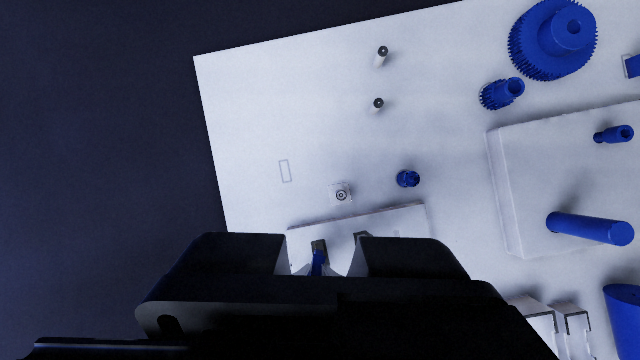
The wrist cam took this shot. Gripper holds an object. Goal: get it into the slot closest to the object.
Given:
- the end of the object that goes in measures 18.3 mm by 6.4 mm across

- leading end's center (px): [316, 259]
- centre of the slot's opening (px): [320, 254]
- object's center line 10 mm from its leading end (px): [316, 267]
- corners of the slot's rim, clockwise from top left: [313, 243], [322, 242], [327, 265], [318, 267]
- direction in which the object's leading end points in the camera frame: [0.01, -0.21, 0.98]
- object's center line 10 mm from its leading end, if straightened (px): [316, 264]
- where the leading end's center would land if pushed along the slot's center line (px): [316, 257]
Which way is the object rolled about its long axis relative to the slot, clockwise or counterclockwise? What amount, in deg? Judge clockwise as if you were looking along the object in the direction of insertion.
25 deg clockwise
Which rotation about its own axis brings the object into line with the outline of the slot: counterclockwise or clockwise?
counterclockwise
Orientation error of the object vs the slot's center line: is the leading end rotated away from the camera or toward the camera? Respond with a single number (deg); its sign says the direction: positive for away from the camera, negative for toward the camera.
-12
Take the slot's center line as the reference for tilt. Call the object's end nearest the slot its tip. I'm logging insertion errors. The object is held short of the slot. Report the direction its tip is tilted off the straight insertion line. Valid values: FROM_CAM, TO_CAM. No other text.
TO_CAM
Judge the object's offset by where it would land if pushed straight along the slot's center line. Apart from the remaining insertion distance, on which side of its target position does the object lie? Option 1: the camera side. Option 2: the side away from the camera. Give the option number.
2
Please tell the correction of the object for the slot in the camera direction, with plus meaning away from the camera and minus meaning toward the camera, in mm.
-3 mm
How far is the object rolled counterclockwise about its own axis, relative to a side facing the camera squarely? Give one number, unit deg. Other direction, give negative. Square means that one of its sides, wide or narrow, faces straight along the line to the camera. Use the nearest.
-12
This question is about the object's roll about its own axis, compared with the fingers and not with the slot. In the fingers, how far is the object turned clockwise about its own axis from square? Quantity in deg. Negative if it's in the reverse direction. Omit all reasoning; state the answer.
12
